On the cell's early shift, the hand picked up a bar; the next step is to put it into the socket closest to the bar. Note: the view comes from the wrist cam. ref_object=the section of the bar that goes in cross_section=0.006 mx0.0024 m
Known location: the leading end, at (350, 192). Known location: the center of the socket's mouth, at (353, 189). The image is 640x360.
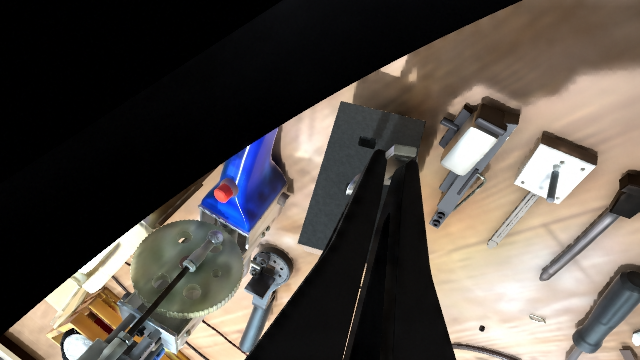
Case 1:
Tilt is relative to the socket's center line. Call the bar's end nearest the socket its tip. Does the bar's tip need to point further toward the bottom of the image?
Yes
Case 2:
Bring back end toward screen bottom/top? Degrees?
Toward screen top, 8°
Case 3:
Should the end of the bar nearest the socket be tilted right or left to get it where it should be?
right
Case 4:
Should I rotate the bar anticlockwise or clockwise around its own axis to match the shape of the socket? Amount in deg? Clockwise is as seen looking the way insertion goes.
Clockwise, 8°
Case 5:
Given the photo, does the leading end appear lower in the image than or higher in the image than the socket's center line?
Lower
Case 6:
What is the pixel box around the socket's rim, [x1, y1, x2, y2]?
[343, 182, 364, 197]
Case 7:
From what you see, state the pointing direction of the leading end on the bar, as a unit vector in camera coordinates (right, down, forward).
[-0.03, 0.11, 0.99]
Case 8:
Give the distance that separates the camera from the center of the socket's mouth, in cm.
23.6 cm
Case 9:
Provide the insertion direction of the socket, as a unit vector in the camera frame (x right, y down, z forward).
[0.07, 0.26, 0.96]
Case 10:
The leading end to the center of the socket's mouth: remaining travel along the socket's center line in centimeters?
Unclear when looking along the axis: about 0.10 to 2.50 cm. A look from the side would help.
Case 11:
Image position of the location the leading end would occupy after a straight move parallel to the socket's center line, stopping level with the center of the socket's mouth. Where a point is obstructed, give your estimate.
(350, 197)
